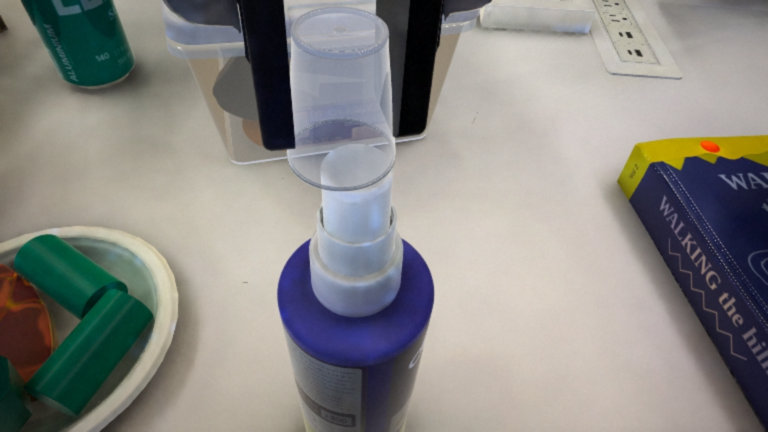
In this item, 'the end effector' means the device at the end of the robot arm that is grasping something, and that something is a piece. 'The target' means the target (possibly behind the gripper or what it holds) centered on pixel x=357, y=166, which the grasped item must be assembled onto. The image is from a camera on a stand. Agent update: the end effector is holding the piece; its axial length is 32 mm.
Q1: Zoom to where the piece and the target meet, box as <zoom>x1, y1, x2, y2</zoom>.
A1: <zoom>150, 0, 430, 280</zoom>
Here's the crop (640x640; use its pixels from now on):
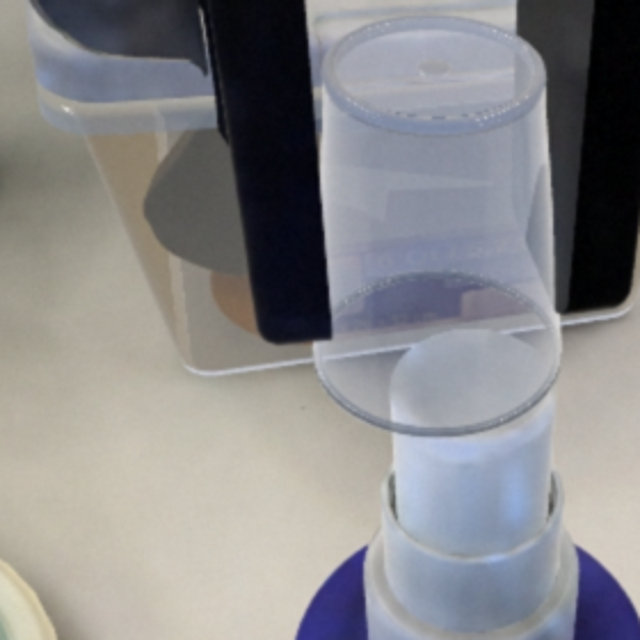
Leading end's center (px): (438, 351)
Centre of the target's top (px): (473, 379)
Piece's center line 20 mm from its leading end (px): (436, 185)
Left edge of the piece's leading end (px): (313, 350)
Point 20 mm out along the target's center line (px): (474, 219)
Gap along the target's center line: 2.0 mm
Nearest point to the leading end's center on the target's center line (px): (473, 365)
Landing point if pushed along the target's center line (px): (438, 365)
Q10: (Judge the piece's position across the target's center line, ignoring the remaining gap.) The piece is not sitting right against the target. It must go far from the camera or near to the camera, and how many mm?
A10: Near to the camera, by 2.2 mm.
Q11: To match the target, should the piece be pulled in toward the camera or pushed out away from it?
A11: Pulled in
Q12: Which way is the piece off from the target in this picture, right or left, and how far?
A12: Left, 3.7 mm
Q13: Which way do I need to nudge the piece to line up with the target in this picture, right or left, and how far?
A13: Right, 3.7 mm
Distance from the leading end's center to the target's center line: 4.3 mm
